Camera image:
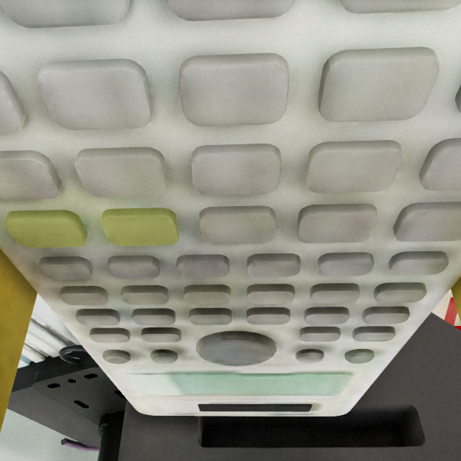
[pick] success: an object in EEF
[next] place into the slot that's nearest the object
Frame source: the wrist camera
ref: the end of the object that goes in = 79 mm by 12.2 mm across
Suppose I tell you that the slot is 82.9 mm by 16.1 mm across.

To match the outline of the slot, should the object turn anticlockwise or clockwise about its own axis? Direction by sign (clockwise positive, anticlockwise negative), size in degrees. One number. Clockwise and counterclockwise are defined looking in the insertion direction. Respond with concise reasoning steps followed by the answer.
Across its leading end, its midline runs from (148, 401) to (336, 401)
Matched to the slot, that would run from (148, 402) to (336, 400)
So it's rolled about 1° clockwise
Answer: -1

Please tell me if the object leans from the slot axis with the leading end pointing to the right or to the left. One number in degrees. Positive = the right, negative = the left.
-1

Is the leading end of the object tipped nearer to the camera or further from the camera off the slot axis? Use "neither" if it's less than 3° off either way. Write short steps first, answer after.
If it were straight, the object would be seen about 24° from end-on
It's seen about 15° from end-on
Its back end leans 24 - 15 = 9° nearer to the camera, so its leading end points further from the camera
Answer: further

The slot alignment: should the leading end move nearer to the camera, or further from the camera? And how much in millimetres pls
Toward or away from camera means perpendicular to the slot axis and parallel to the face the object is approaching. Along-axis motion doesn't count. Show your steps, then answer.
Leading end at (241, 401), slot at (308, 425)
Gap along the axis ≈ 2.0 mm
Pushed straight in, it lands at (241, 403)
Its miss has a component of 7.8 px further from the camera
Scale that way ≈ 2.51 px/mm
Offset = 7.8 / 2.51 = 3.1 mm
Answer: nearer, 3.1 mm
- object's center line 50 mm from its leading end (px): (240, 356)
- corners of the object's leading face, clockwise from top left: (149, 386), (335, 386), (338, 417), (147, 416)
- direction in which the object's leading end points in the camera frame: [0.05, 0.50, 0.86]
